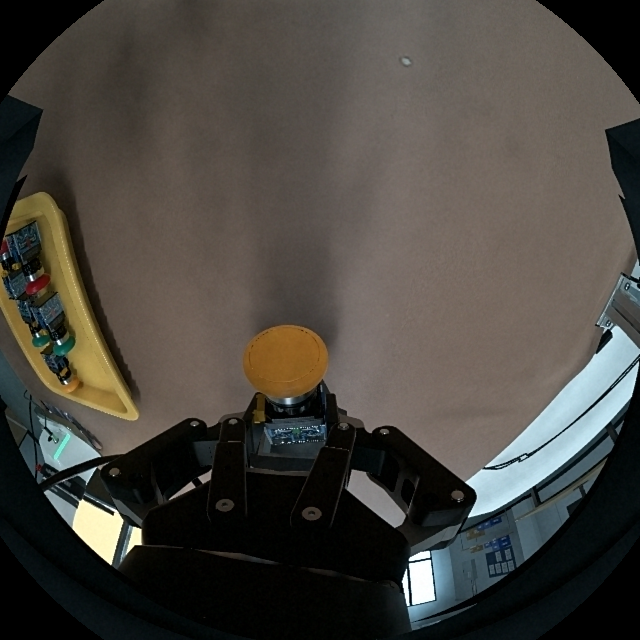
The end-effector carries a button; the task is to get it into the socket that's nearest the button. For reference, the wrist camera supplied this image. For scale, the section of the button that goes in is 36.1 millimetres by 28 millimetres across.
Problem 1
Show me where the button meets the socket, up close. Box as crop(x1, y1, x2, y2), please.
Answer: crop(200, 260, 410, 470)
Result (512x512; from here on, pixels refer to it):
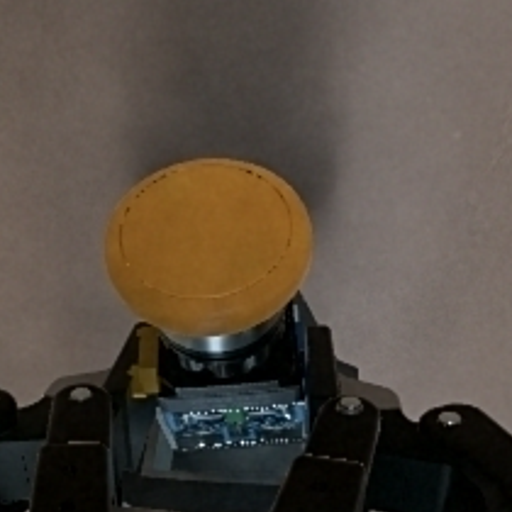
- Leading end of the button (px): [238, 402]
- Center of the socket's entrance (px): [230, 424]
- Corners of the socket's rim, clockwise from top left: [169, 375], [303, 380], [300, 476], [152, 469]
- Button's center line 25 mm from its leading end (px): [229, 361]
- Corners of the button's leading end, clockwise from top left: [173, 362], [298, 352], [309, 442], [174, 452]
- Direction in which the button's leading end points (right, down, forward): [0.01, 0.72, 0.69]
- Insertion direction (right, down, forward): [0.01, 0.82, 0.58]
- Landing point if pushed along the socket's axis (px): [241, 421]

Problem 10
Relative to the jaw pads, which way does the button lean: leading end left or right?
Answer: Right

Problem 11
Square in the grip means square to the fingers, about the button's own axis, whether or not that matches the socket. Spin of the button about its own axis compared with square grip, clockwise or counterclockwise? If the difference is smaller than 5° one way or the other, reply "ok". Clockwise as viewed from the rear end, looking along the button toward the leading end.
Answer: Counterclockwise

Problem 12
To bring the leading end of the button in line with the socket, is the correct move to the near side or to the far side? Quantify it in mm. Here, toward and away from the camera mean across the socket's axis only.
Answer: 0.5 mm to the near side

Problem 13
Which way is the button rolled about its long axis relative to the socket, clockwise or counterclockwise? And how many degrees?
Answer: 8° counterclockwise

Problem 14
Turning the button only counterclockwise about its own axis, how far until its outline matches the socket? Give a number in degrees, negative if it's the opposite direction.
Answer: -8

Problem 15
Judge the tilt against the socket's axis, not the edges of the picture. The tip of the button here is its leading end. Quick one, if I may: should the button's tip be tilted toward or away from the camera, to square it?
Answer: Toward

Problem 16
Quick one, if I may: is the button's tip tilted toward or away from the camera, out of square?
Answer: Away

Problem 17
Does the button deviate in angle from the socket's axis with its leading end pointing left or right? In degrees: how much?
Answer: 1° right
